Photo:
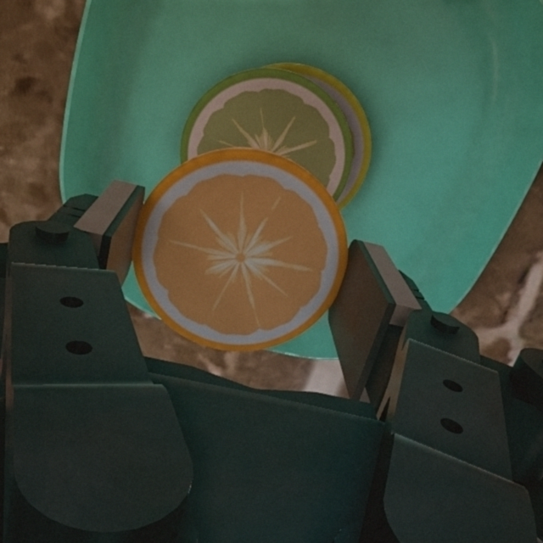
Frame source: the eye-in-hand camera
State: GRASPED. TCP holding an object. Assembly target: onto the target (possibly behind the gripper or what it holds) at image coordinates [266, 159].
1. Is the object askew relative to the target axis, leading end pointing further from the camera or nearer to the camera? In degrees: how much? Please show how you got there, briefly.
Leading end at (240, 245)
10 mm back along its center line: (240, 260)
If it were straight, that would be at (239, 264)
The difference has a component of 3.7 px nearer to the camera
At about 3.88 px/mm, that's 3.7 / 3.88 = 1.0 mm
Its back end leans asin(1.0 / 10) = 6° that way, so its leading end points further from the camera
Answer: 6° further
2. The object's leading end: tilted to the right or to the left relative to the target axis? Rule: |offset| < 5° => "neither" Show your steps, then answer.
Leading end at (240, 245)
10 mm back along its center line: (240, 260)
If it were straight, that would be at (239, 264)
The difference has a component of 1.1 px to the right
At about 4.36 px/mm, that's 1.1 / 4.36 = 0.3 mm
Its back end leans asin(0.3 / 10) = 2° that way, so its leading end points to the left
Answer: neither
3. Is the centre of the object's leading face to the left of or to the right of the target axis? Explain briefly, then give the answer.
Leading end at (240, 245), target at (266, 159)
Gap along the axis ≈ 35.4 mm
Pushed straight on, it lands at (243, 195)
Its miss has a component of 22.3 px to the left
Scale that way ≈ 3.4 px/mm
Offset = 22.3 / 3.4 = 6.6 mm
Answer: Left
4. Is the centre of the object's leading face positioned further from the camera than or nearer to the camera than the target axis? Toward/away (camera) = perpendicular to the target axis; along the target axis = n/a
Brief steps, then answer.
Leading end at (240, 245), target at (266, 159)
Gap along the axis ≈ 35.4 mm
Pushed straight on, it lands at (243, 195)
Its miss has a component of 35.8 px further from the camera
Scale that way ≈ 3.26 px/mm
Offset = 35.8 / 3.26 = 11.0 mm
Answer: Further
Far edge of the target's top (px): (264, 239)
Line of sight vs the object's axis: 20°
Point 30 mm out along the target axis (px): (268, 196)
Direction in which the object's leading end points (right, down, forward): [-0.05, -0.38, 0.92]
